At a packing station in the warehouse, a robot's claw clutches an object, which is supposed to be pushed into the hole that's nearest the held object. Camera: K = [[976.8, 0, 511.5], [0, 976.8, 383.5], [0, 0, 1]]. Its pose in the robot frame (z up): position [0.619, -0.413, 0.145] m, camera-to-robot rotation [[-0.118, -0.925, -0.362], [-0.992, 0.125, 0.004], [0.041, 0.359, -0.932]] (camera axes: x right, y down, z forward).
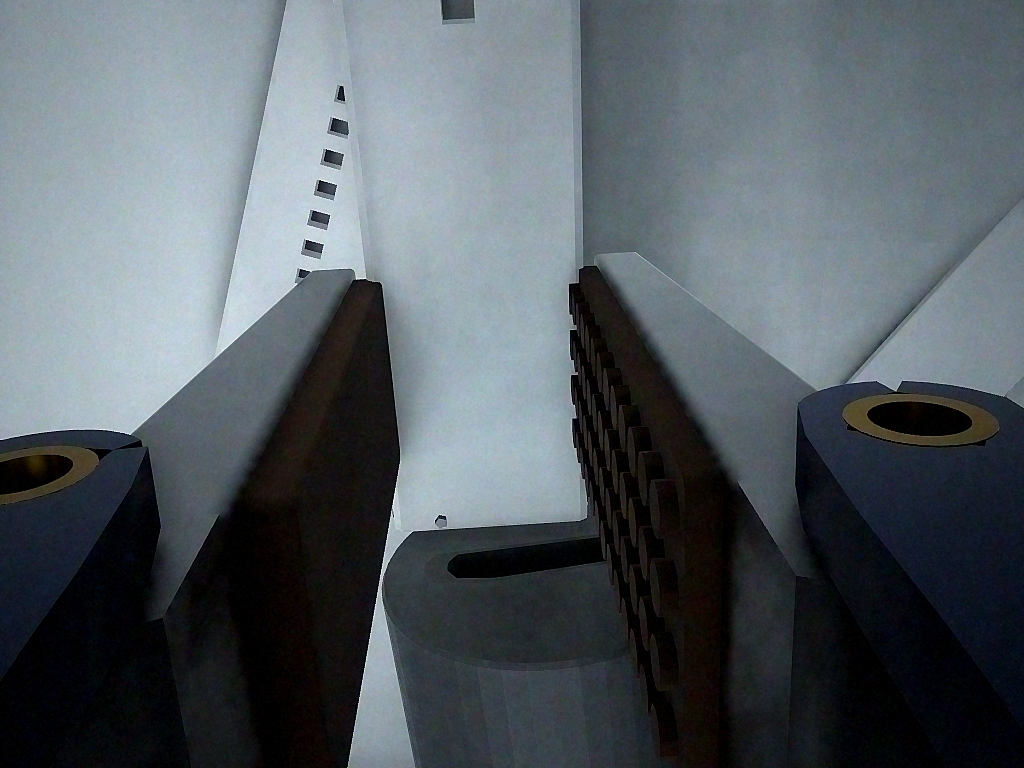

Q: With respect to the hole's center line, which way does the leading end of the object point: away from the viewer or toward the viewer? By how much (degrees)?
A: away, 6°
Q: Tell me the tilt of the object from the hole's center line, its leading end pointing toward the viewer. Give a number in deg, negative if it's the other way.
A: -6
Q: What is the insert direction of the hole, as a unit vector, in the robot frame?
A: [-1.00, 0.00, 0.00]
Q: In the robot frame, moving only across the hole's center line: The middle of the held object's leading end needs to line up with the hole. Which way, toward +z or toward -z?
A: +z
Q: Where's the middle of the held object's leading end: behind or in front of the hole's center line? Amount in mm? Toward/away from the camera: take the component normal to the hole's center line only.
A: behind, 5.3 mm
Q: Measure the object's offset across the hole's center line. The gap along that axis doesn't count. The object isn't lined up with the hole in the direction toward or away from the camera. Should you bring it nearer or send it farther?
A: Nearer
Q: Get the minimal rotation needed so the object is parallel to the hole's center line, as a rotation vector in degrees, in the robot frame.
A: [0, 6, 4]
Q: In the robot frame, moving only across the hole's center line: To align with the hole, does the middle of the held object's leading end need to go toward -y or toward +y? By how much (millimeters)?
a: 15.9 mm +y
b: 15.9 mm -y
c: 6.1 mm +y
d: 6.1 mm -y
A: d
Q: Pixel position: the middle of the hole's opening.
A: (550, 556)
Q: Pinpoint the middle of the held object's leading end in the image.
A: (491, 522)
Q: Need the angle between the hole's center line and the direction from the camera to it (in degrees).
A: 59°
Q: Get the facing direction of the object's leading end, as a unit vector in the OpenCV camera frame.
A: [0.04, 0.89, 0.45]
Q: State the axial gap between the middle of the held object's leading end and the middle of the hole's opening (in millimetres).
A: 2.3 mm
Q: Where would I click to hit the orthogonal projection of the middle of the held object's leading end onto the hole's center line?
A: (548, 538)
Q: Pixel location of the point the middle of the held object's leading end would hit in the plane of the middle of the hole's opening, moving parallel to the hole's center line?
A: (494, 539)
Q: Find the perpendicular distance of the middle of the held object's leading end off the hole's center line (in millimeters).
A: 8.0 mm
